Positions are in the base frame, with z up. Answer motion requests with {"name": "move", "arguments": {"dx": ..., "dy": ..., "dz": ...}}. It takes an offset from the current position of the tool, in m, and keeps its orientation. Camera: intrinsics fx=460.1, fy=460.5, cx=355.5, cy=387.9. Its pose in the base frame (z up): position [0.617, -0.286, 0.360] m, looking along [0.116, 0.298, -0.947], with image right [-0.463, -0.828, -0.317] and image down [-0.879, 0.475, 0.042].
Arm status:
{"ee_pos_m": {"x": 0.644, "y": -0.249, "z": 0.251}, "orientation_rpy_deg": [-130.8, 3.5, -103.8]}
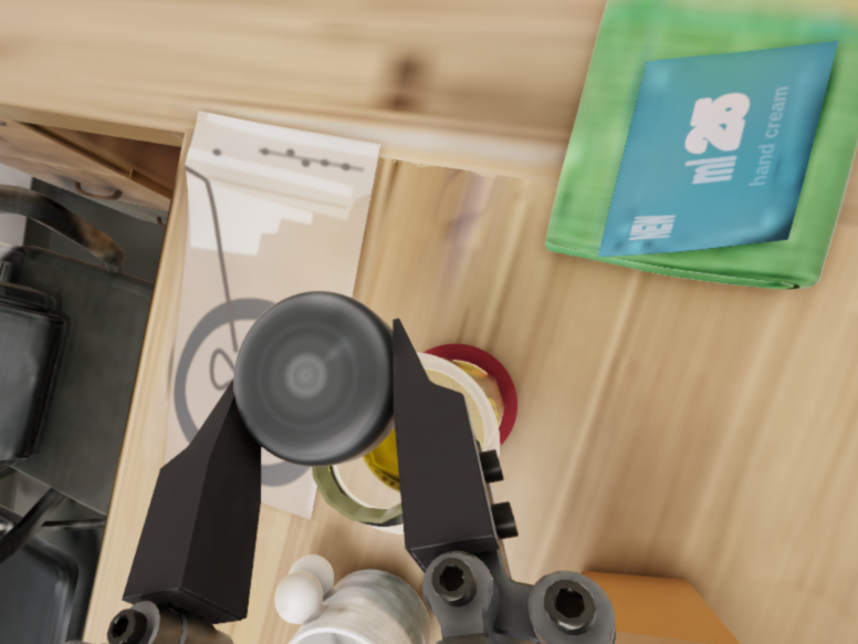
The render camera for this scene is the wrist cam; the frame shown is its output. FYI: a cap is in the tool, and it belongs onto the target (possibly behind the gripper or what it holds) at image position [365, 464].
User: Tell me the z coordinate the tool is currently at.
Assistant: 0.251
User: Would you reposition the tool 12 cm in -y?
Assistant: {"name": "move", "arguments": {"dx": 0.000, "dy": -0.120, "dz": 0.000}}
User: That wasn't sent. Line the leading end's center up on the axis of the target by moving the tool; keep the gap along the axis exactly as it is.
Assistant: {"name": "move", "arguments": {"dx": -0.023, "dy": 0.010, "dz": 0.000}}
